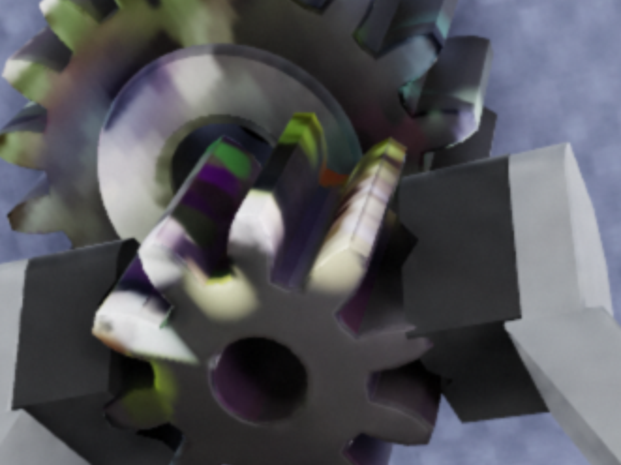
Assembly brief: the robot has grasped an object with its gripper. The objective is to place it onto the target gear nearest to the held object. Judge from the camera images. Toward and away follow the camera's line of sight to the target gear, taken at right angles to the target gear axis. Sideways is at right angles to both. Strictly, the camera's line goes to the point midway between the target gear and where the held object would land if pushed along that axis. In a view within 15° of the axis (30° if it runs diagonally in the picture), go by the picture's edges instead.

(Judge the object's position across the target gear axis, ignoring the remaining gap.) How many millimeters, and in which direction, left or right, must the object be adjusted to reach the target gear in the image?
11.0 mm, left
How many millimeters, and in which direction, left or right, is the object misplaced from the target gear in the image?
11.0 mm, right
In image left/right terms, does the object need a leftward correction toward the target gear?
Yes
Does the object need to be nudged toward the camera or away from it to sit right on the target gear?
Toward it
